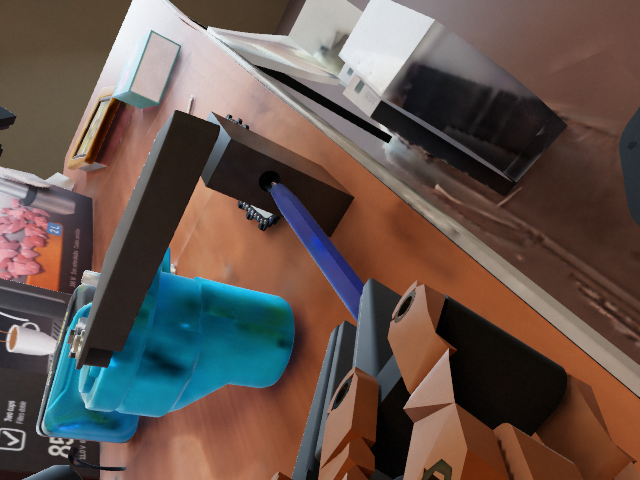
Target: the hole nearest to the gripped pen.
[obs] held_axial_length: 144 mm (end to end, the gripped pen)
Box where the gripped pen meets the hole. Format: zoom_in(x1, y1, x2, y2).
zoom_in(220, 150, 320, 250)
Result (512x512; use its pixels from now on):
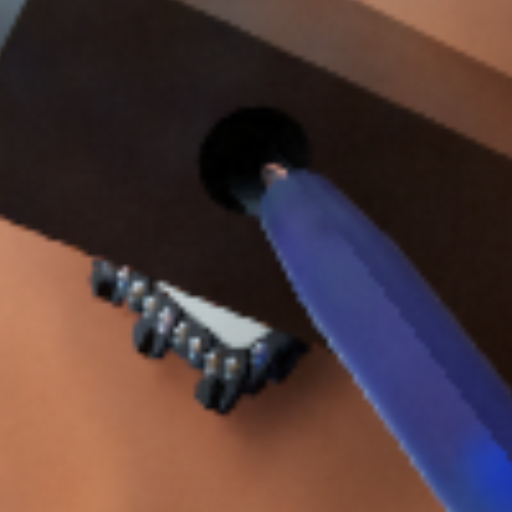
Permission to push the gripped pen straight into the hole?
No. Tilt the gripped pen's rear end 2.7° to the left and 2.9° toward the top of the picture, pivoting on its leading end. Then guide it straight in.
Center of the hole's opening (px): (254, 160)
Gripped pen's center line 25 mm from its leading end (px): (368, 293)
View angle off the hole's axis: 27.4°
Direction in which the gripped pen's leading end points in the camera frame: [-0.40, -0.50, 0.77]
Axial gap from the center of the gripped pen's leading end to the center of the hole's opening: 0.0035 m
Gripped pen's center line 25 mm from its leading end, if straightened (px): (355, 282)
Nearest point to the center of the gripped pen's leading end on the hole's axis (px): (265, 174)
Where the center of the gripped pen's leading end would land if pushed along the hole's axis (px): (257, 155)
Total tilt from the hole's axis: 4.0°
